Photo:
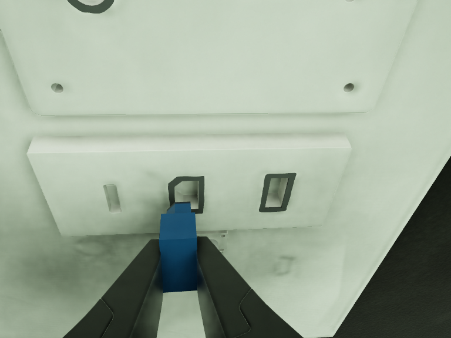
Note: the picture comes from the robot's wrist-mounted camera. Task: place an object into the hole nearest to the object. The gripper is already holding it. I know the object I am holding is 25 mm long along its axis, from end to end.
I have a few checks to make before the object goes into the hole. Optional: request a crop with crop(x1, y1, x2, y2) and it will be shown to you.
crop(90, 110, 250, 270)
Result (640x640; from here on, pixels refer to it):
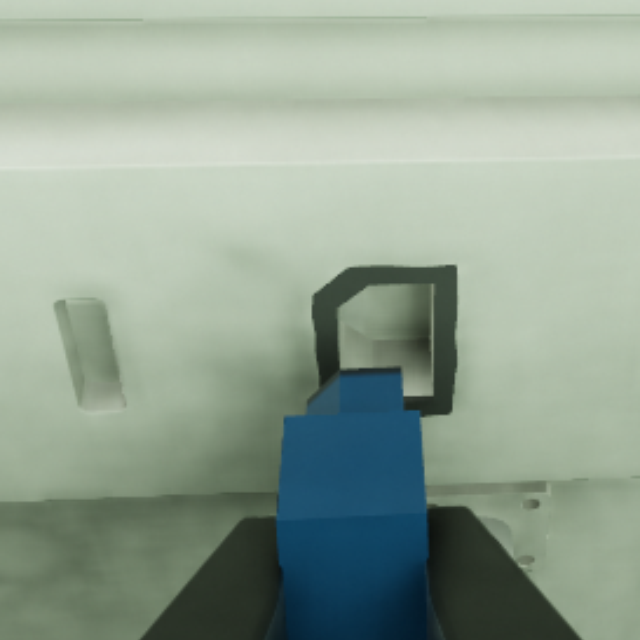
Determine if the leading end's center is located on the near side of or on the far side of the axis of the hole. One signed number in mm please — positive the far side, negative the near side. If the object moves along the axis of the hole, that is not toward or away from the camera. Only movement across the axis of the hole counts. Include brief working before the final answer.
Leading end at (357, 448), hole at (386, 346)
Gap along the axis ≈ 12.9 mm
Pushed straight in, it lands at (356, 344)
Its miss has a component of 1.8 px to the near side
Scale that way ≈ 6.51 px/mm
Offset = 1.8 / 6.51 = 0.3 mm
Answer: -0.3
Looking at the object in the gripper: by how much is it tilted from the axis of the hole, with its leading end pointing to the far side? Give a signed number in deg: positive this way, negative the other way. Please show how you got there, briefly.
If it were straight, the object would be seen about 53° from end-on
It's seen about 33° from end-on
Its back end leans 53 - 33 = 20° to the near side, so its leading end points to the far side
Answer: 20
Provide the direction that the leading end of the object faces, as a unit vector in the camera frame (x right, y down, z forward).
[-0.11, -0.43, 0.90]
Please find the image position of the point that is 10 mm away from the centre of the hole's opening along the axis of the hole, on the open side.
(388, 425)
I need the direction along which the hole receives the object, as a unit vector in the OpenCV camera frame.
[-0.09, -0.71, 0.70]
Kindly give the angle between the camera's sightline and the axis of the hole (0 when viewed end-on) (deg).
49°
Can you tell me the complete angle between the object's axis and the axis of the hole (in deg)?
20°
